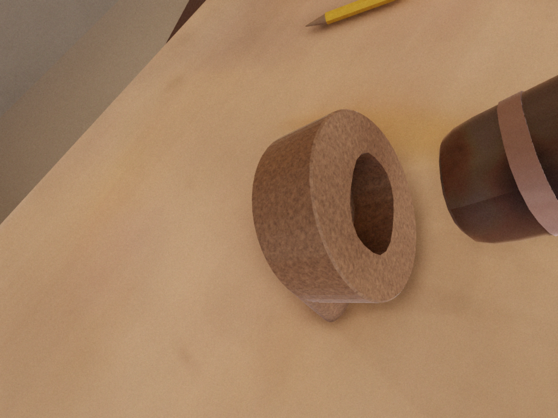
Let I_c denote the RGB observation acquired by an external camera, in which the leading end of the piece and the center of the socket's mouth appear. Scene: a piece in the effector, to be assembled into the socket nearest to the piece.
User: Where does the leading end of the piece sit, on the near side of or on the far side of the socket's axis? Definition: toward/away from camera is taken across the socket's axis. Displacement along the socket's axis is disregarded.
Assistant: near side
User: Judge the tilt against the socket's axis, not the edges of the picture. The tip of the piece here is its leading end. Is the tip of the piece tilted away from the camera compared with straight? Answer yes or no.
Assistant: yes
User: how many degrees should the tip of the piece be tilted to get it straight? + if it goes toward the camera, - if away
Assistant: +5°
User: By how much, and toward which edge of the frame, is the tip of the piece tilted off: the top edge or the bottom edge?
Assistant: 8° toward the bottom edge
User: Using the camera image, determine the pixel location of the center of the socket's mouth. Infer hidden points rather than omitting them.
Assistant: (373, 202)
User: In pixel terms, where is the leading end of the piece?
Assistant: (459, 188)
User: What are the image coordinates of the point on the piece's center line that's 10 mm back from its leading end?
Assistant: (503, 173)
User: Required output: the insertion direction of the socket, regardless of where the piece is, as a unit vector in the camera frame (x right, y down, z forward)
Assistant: [-0.70, 0.19, 0.69]
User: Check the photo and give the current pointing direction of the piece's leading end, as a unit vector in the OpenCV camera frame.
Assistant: [-0.60, 0.31, 0.74]
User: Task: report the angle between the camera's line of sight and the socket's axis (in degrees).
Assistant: 63°
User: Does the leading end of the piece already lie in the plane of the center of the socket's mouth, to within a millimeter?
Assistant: no
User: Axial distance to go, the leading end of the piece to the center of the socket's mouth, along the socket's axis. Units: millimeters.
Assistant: 25.9 mm
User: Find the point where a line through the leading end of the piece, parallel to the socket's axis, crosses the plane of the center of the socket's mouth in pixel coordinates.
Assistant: (368, 208)
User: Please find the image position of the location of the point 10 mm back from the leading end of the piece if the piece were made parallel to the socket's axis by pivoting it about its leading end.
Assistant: (506, 178)
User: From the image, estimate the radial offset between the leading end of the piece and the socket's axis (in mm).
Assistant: 4.5 mm
